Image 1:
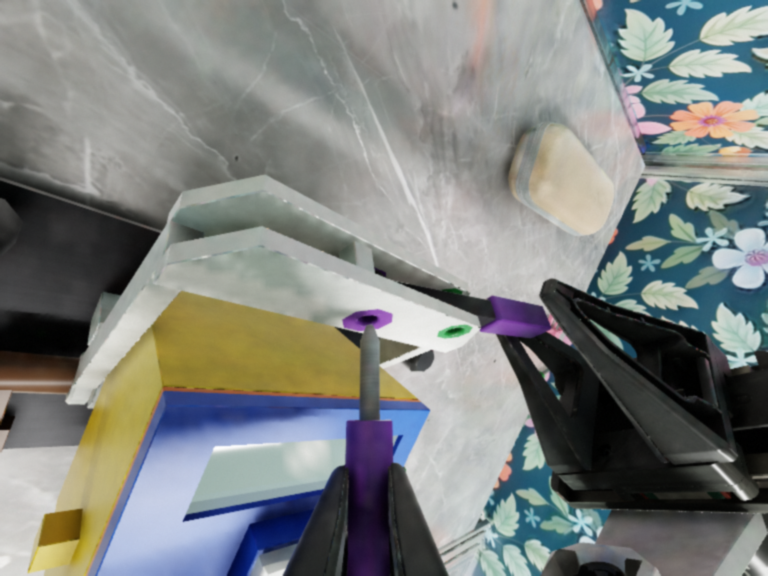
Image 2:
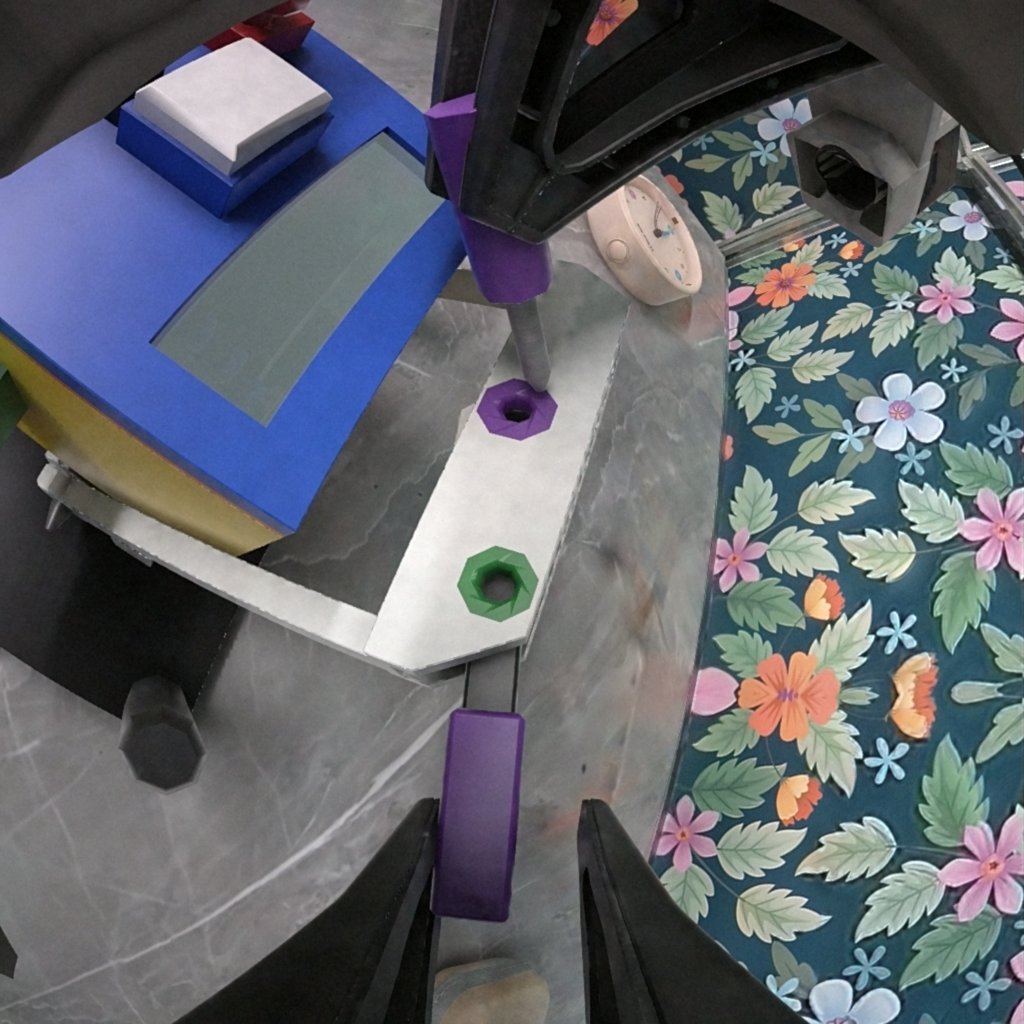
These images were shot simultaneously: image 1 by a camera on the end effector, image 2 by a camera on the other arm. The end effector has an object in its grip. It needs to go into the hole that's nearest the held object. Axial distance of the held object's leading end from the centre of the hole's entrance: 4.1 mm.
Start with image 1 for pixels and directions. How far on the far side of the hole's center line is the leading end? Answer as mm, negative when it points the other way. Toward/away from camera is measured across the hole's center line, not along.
-5.6

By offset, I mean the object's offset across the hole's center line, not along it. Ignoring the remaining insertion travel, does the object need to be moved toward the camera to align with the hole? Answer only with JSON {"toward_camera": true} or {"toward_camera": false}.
{"toward_camera": false}

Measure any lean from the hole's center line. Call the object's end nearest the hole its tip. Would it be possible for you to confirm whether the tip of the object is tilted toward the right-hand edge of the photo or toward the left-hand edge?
It is tilted toward the right-hand edge.

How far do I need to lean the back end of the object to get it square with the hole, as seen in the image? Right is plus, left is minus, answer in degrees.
7°

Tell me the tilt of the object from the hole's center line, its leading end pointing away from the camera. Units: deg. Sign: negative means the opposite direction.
-8
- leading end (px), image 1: (369, 325)
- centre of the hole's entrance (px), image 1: (367, 320)
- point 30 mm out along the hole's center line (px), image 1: (379, 413)
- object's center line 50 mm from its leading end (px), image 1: (369, 508)
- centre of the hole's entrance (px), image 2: (517, 407)
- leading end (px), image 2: (540, 388)
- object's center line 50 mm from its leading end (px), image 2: (489, 175)
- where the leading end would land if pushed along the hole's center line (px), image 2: (540, 400)
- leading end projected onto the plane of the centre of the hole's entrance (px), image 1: (368, 313)

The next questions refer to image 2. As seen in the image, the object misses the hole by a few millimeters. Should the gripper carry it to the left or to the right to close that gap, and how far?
To the left, 5.1 mm

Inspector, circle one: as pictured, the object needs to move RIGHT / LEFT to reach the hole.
Left
